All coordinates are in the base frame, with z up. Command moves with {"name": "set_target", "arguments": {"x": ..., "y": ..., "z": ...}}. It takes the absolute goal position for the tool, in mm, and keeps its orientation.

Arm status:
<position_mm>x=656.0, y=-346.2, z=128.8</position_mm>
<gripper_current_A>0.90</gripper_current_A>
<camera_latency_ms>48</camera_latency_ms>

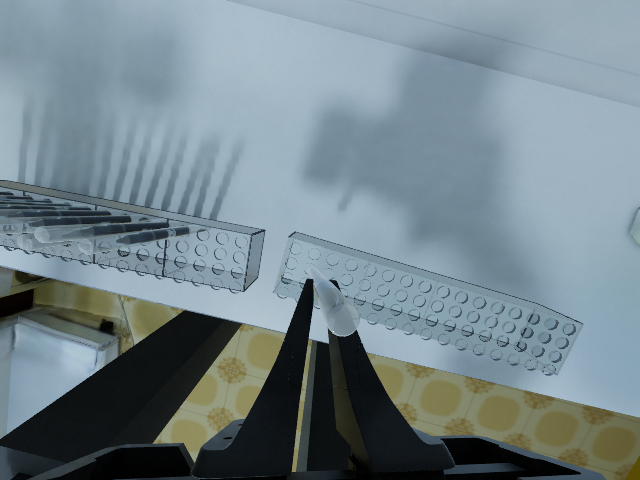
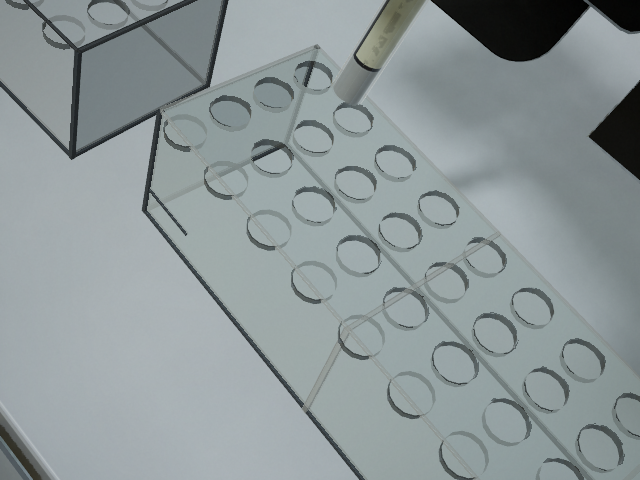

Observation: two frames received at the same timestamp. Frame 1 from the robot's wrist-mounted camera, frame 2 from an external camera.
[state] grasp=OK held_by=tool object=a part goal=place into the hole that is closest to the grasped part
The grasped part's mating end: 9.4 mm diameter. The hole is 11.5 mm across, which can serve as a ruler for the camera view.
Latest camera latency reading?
48 ms

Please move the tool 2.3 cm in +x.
{"name": "set_target", "arguments": {"x": 679.0, "y": -346.2, "z": 128.8}}

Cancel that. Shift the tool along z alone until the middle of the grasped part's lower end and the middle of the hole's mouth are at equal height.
{"name": "set_target", "arguments": {"x": 656.0, "y": -346.2, "z": 109.9}}
